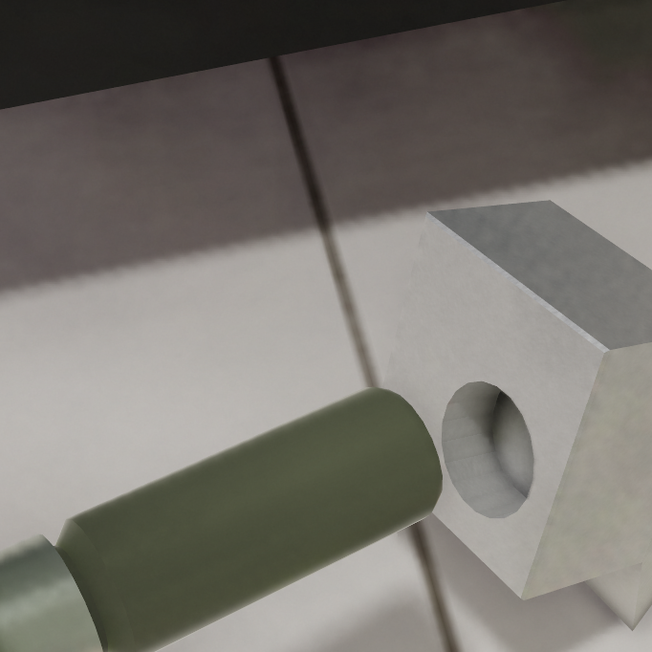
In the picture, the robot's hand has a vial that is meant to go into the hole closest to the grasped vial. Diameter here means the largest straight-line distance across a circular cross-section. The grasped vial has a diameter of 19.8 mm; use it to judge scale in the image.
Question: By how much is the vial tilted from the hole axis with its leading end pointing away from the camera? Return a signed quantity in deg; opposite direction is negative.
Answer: -11
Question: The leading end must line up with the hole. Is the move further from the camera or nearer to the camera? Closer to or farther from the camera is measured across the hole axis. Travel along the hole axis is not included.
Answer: further
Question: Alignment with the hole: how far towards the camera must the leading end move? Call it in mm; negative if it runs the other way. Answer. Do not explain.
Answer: -11
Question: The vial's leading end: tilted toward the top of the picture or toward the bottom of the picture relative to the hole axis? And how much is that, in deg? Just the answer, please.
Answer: up, 11 deg
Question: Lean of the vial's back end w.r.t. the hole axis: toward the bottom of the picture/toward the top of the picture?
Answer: down
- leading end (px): (405, 447)
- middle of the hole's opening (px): (486, 450)
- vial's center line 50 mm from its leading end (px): (75, 602)
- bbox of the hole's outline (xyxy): [441, 381, 533, 518]
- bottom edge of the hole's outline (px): (501, 519)
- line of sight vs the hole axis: 50 deg
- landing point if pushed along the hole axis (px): (527, 420)
